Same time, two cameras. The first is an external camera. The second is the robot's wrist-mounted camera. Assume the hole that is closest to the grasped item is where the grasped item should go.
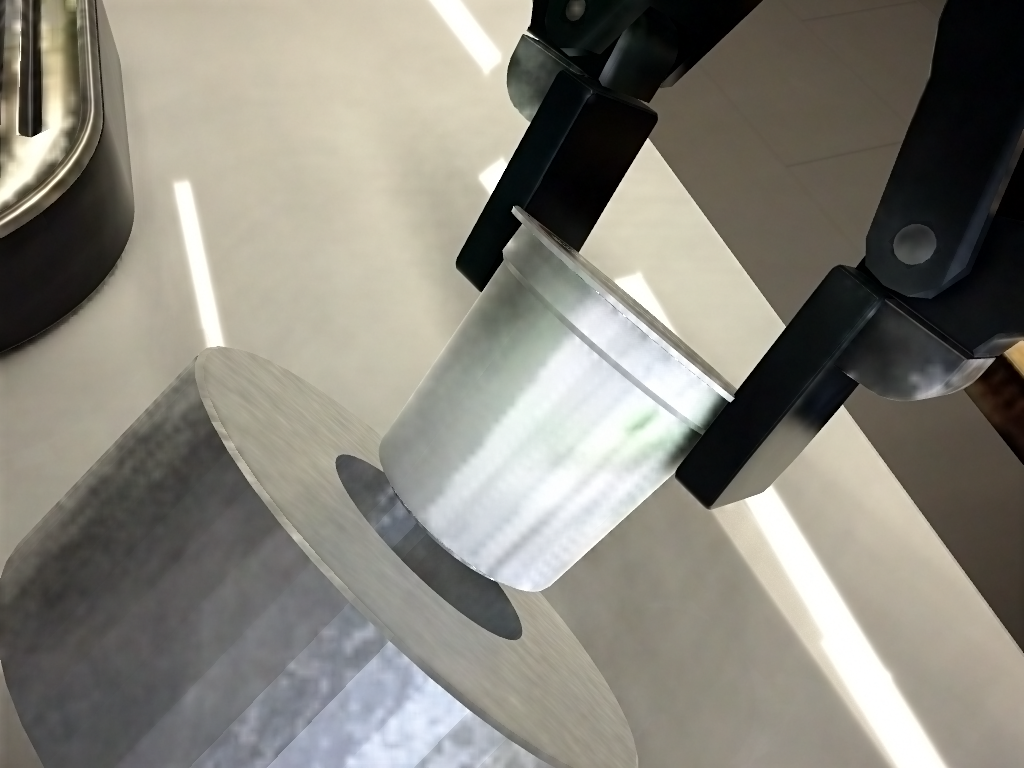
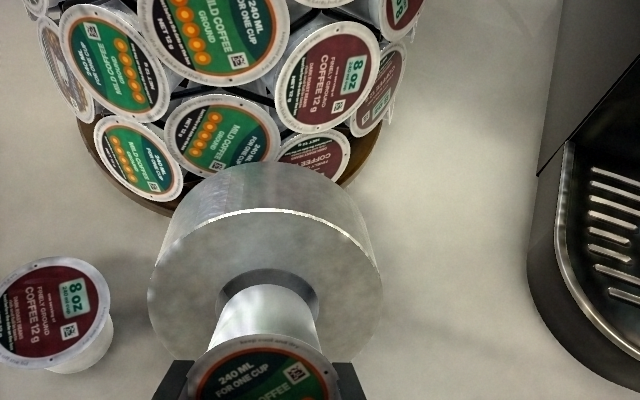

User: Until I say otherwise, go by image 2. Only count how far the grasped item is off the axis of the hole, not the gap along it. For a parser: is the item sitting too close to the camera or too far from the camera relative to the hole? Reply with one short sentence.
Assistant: It is too far from the camera.
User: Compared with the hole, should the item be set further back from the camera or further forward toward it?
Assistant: Further forward
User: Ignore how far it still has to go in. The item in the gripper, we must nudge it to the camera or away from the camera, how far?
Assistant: To the camera, 0.8 mm.
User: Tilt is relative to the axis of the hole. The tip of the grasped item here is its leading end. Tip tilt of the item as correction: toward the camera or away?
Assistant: As correction, the tip should be tilted 9.7° toward the camera.
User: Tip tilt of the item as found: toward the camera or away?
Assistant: As found, the tip is tilted 9.7° away from the camera.
